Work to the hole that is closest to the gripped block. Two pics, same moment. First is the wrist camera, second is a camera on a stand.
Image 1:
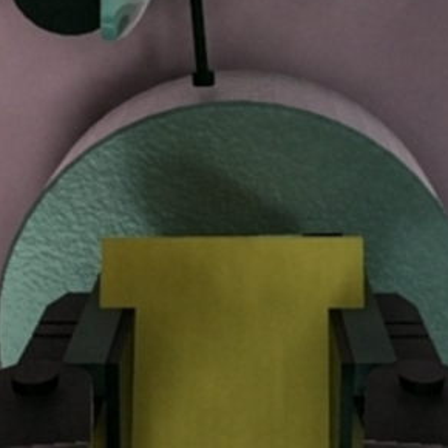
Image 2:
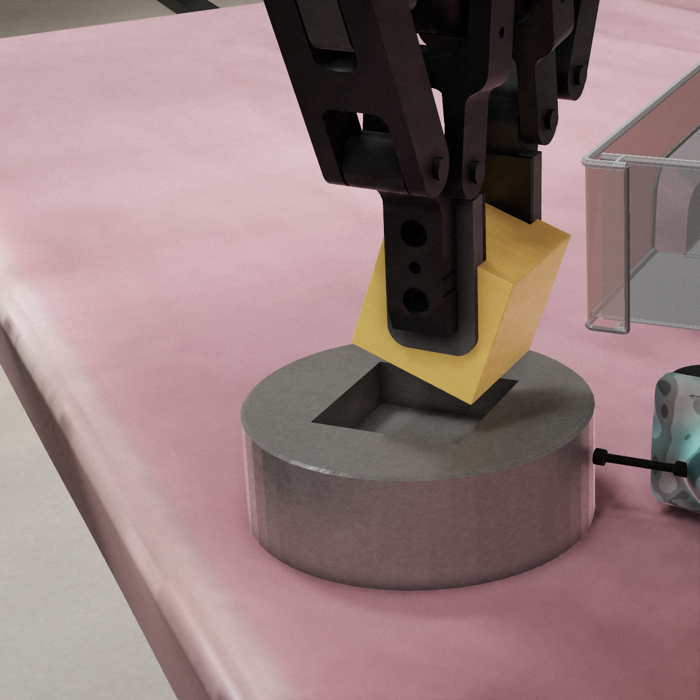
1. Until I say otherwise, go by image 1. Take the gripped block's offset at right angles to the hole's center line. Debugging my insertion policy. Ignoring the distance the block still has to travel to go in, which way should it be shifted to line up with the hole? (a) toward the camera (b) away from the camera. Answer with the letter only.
b
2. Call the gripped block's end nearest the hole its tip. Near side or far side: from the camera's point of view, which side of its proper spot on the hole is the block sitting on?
Near side
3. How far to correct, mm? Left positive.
-0.6 mm
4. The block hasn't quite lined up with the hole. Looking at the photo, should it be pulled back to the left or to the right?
It should be pulled back to the right.
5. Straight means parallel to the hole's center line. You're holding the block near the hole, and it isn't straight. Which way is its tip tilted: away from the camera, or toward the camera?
away
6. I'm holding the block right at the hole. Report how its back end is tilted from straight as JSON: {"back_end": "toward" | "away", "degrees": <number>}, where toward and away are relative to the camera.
{"back_end": "toward", "degrees": 20}
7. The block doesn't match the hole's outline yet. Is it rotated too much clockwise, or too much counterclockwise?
It's rotated too much clockwise.
